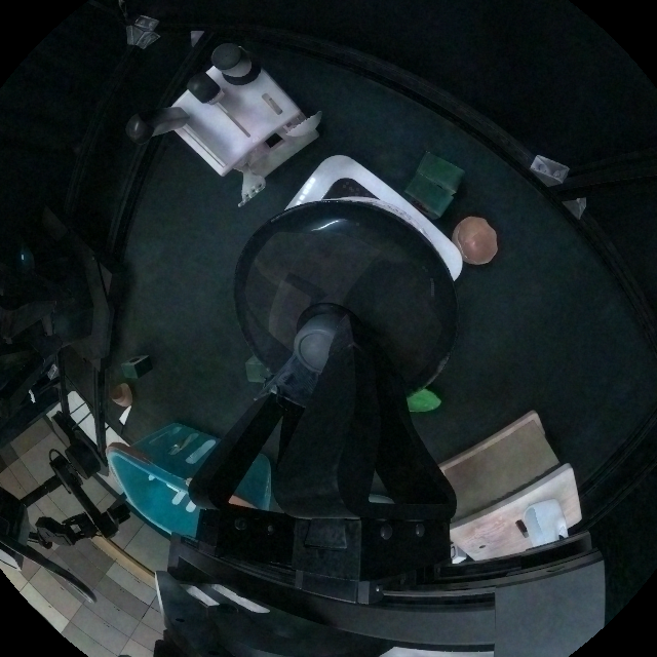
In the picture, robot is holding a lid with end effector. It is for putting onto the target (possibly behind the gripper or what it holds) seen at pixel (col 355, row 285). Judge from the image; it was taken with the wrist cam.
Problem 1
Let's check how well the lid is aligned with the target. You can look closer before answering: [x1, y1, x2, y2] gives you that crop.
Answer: [180, 160, 550, 530]
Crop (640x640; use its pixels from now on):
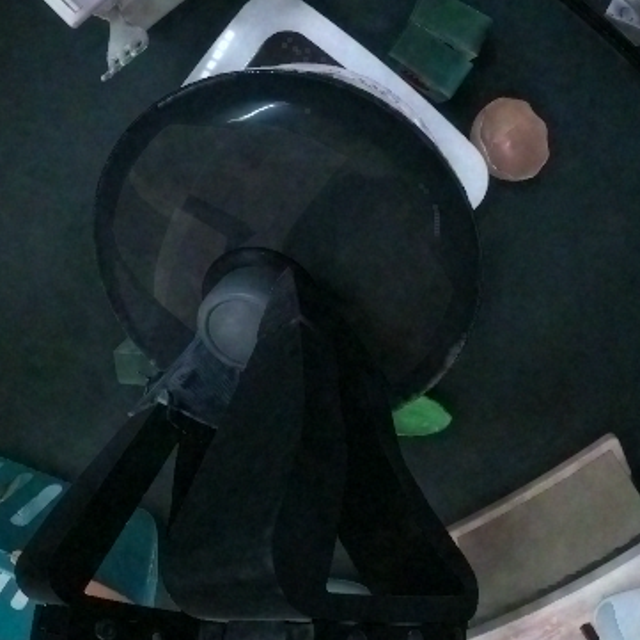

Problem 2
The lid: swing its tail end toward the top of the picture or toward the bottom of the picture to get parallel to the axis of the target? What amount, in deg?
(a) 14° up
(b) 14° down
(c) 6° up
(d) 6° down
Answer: a

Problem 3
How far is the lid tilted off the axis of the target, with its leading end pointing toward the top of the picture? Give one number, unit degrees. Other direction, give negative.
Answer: 14

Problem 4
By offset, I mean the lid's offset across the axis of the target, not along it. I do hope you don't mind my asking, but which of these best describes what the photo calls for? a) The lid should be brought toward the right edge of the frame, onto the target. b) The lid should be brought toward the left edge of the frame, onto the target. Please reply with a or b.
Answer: a

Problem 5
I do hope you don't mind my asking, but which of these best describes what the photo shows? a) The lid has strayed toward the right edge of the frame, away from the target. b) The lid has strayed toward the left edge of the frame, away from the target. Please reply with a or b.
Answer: b

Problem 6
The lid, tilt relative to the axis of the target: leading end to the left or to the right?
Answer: right

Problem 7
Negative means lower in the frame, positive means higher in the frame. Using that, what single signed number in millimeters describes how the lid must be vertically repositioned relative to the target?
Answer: +8.8 mm

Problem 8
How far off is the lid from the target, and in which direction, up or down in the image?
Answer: 8.8 mm down

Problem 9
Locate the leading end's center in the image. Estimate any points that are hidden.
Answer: (275, 274)

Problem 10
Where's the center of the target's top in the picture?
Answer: (303, 216)

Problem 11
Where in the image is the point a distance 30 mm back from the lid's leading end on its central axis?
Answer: (243, 336)

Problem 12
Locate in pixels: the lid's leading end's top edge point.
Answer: (262, 66)

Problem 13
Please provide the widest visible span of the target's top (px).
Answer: 297 px

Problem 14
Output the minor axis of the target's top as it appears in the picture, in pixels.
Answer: 289 px

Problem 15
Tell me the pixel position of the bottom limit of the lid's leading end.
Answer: (283, 414)

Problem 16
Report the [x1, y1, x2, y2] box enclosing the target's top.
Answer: [159, 63, 453, 354]

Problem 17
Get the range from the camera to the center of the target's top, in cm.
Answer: 18.4 cm

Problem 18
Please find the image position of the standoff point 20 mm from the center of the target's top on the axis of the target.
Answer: (297, 226)

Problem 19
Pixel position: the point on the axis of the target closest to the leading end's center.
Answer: (285, 244)

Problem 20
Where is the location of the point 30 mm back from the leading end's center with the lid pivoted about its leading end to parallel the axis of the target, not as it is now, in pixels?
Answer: (255, 310)

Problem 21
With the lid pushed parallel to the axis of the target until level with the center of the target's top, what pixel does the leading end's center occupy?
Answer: (295, 238)
